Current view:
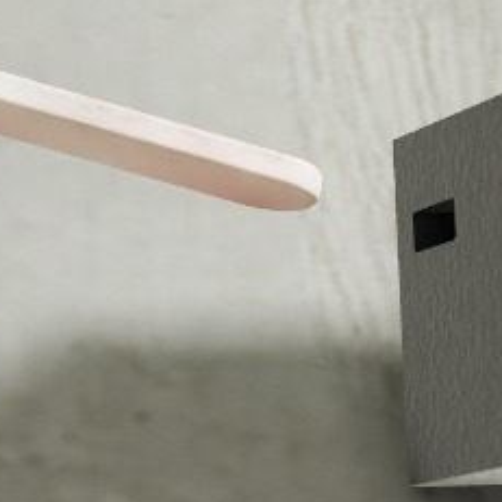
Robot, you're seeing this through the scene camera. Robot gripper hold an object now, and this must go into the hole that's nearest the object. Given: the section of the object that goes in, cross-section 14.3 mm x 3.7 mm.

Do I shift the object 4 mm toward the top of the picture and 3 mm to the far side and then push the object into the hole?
Not yet. That move goes the wrong way. Tilt the object's tail end 15° toward the bottom of the picture and 3° to the far side, pivoting on its leading end. Roll it 5° clockwise, as seen from its tail end. Move the object 4 mm toward the bottom of the picture and 3 mm to the far side. Then guide it straight in.
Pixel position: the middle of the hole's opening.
(434, 225)
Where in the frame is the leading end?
(314, 194)
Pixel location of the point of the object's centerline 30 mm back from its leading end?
(95, 131)
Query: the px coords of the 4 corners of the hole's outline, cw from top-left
(412, 212), (454, 197), (456, 239), (414, 253)
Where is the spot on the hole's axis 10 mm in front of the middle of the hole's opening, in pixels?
(359, 226)
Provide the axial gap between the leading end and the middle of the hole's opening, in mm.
17 mm
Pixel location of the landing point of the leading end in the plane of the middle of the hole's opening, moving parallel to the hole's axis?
(441, 193)
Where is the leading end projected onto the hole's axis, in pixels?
(308, 226)
